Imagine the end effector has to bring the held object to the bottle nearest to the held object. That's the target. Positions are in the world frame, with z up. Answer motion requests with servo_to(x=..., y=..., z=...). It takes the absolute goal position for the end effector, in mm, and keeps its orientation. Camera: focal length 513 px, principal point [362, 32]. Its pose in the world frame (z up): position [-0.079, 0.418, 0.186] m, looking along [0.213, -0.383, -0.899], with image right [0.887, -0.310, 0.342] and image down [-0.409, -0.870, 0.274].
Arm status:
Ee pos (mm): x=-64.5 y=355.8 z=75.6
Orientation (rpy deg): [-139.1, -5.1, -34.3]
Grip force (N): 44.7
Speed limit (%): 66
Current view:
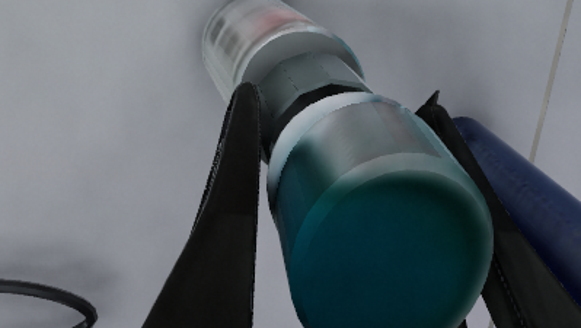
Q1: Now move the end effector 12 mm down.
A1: servo_to(x=-64.5, y=355.8, z=63.6)
